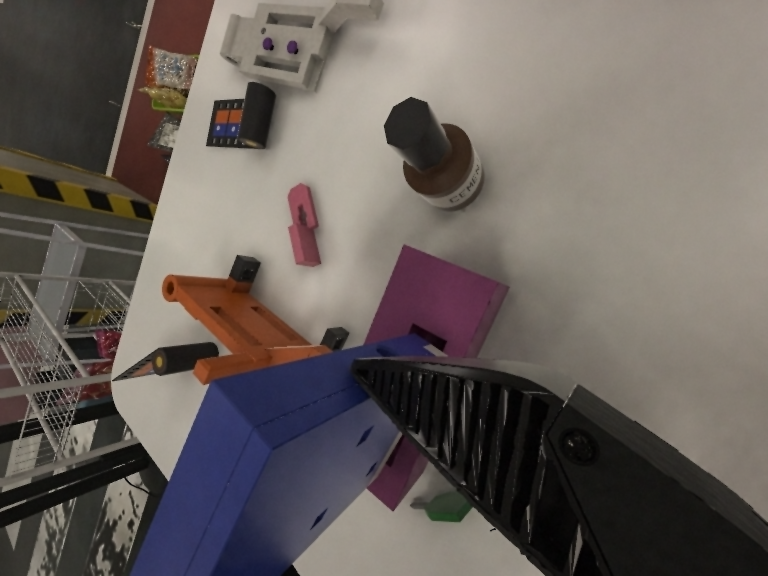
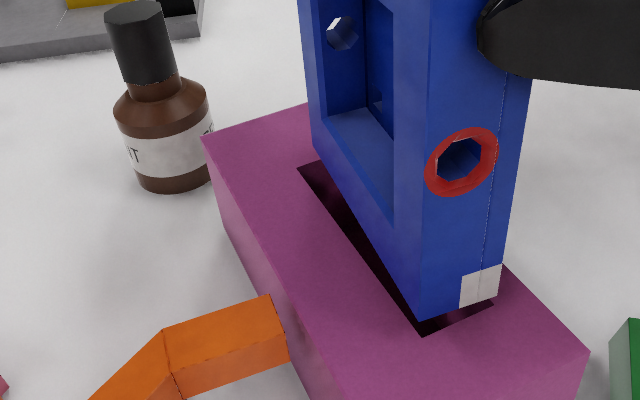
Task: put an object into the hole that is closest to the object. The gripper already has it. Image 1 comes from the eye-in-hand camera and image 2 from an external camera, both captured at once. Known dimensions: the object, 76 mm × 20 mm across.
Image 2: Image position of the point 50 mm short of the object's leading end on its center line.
(388,37)

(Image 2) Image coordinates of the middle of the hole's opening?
(380,226)

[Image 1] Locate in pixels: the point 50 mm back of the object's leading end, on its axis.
(338,445)

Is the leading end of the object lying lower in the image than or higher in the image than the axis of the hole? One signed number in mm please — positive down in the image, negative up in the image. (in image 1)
3.1

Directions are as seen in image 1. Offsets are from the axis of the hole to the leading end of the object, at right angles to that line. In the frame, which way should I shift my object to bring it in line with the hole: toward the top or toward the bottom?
top

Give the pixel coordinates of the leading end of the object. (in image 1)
(395,406)

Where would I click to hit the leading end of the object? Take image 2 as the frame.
(390,208)

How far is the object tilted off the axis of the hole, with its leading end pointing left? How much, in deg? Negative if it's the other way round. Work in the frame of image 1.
1

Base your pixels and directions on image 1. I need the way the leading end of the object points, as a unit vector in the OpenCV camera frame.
[0.46, 0.04, 0.89]

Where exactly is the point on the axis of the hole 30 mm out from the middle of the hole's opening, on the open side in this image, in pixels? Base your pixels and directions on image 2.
(377,139)

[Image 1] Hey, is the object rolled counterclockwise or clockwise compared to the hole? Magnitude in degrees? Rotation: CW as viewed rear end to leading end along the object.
clockwise, 6°

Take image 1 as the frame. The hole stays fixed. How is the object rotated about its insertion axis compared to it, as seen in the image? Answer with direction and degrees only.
clockwise 6 degrees

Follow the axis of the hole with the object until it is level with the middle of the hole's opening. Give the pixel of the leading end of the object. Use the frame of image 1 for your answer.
(402,401)

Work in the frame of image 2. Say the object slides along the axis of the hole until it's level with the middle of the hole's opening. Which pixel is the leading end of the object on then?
(390,229)

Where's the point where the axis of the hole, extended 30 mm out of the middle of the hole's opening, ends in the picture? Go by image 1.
(373,412)

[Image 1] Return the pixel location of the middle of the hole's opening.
(401,395)
